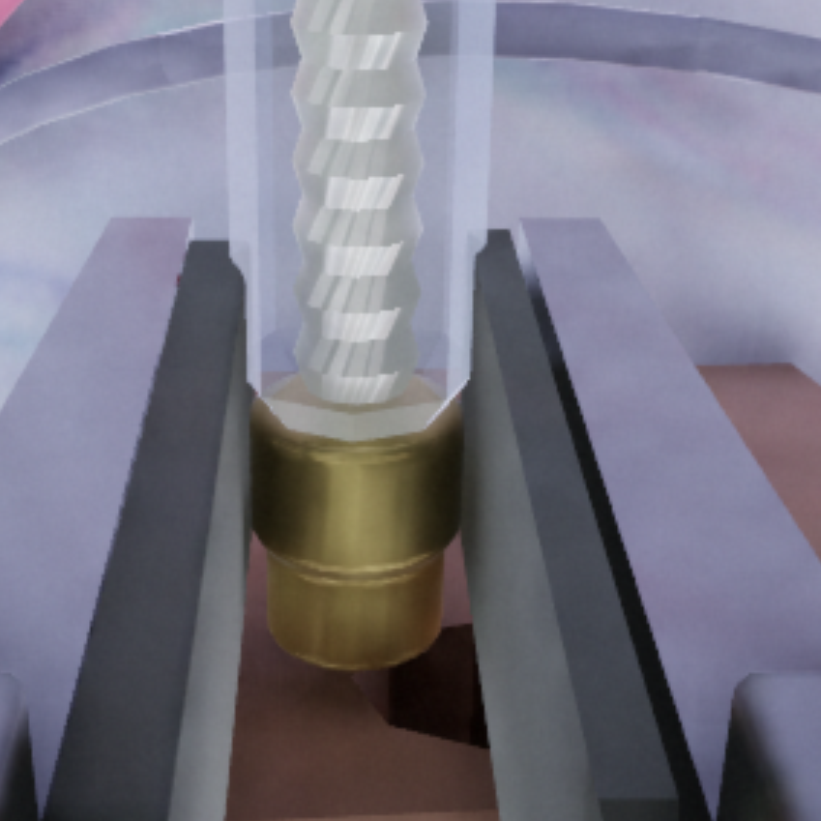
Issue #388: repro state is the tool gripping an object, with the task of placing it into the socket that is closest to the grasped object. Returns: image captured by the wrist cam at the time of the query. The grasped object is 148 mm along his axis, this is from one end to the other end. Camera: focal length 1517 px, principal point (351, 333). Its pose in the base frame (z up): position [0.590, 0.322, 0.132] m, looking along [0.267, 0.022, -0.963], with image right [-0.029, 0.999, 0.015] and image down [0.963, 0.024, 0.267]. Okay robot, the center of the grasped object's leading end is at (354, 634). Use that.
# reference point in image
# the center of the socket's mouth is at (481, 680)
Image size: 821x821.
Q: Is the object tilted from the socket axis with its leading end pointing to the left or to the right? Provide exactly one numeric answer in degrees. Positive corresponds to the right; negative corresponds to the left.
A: 0
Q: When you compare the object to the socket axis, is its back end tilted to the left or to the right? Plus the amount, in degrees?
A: 0 degrees
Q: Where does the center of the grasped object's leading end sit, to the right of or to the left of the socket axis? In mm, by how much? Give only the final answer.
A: Left, 6.7 mm
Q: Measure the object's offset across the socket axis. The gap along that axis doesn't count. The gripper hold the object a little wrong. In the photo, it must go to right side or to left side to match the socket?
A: Right side
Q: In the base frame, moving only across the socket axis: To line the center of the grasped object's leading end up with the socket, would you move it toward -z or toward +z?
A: +z
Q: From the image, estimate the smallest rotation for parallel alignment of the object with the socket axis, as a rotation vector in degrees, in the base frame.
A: [0, -6, -1]
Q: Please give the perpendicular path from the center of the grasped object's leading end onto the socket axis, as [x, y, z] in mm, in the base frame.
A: [-0.1, 6.7, 0.6]
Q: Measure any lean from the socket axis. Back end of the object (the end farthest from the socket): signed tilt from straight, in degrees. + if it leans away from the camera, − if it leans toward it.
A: -6°
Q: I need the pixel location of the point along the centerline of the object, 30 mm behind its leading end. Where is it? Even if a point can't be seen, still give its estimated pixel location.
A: (357, 68)
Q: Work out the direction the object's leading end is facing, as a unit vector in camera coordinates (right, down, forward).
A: [0.00, 0.93, 0.36]
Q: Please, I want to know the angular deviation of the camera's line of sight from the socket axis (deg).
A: 62 degrees
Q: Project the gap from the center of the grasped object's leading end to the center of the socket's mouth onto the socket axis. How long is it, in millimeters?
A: 2.3 mm
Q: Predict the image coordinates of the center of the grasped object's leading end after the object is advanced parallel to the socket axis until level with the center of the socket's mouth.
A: (354, 674)
